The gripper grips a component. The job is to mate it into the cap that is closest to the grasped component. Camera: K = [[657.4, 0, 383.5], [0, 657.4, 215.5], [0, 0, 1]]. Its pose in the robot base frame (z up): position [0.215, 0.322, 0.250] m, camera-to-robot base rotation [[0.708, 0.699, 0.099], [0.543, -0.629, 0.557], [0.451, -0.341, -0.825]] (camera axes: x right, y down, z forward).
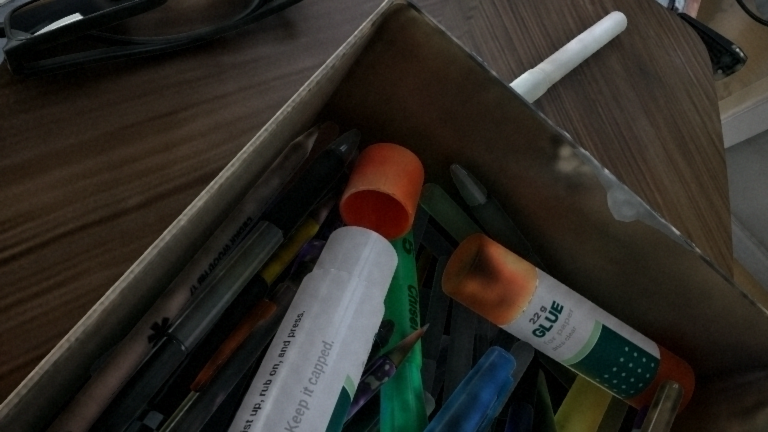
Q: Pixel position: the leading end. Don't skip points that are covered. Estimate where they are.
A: [362, 252]

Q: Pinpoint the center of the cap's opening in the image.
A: [375, 215]

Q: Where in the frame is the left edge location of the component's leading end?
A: [328, 239]

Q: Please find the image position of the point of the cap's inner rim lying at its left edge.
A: [342, 204]

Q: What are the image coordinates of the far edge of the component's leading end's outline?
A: [355, 273]

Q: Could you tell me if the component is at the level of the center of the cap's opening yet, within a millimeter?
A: No

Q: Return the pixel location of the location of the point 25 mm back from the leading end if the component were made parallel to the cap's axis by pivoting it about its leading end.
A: [341, 315]

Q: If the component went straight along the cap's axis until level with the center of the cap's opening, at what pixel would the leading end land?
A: [378, 204]

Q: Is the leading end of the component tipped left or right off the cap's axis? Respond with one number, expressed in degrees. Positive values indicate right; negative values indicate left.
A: 4

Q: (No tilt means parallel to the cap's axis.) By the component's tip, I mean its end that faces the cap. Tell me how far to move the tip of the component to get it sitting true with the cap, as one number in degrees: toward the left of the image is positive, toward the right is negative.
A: 4°

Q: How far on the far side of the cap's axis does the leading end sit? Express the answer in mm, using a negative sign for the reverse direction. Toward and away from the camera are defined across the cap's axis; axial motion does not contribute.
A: -5.4

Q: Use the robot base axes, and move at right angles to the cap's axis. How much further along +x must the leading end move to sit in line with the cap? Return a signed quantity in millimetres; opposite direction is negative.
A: 2.1

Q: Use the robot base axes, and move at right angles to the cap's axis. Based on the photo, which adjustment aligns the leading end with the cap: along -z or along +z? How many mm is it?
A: 5.0 mm -z

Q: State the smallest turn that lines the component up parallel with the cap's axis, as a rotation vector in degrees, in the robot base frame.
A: [-2, 0, 3]

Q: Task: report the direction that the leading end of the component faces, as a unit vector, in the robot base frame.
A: [-0.21, 0.96, -0.19]
